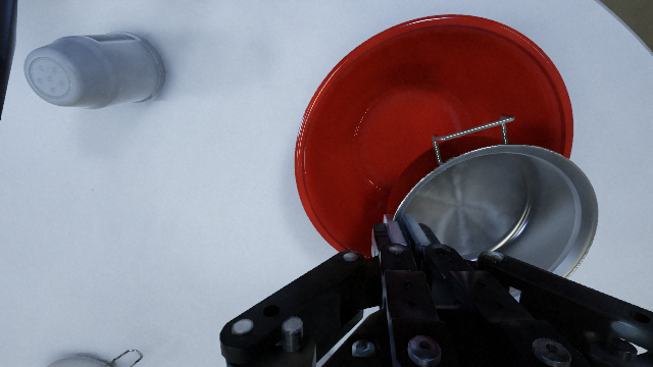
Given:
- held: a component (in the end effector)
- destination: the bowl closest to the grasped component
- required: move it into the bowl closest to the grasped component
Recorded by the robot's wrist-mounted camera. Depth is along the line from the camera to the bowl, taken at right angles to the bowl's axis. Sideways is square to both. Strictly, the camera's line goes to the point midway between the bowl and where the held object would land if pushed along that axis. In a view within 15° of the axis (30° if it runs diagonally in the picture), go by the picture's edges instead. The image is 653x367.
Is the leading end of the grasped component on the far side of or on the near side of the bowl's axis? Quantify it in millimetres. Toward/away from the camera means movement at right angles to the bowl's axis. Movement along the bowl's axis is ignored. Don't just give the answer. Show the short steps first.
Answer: Leading end at [459, 205], bowl at [430, 169]
Gap along the axis ≈ 6.1 mm
Pushed straight in, it lands at [455, 200]
Its miss has a component of 39.7 px to the far side
Scale that way ≈ 1.42 px/mm
Offset = 39.7 / 1.42 = 28.0 mm
So: 28.0 mm to the far side
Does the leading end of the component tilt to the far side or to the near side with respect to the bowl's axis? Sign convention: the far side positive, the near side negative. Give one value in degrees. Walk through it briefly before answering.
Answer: If it were straight, the component would be seen about 36° from end-on
It's seen about 35° from end-on
Its tail end leans 36 - 35 = 1° to the near side, so its leading end points to the far side
So: +1
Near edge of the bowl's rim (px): [347, 66]
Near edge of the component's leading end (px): [419, 155]
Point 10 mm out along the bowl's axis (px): [436, 175]
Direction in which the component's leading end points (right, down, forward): [0.01, -0.41, 0.91]
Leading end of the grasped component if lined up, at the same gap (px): [434, 173]
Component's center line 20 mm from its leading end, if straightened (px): [473, 222]
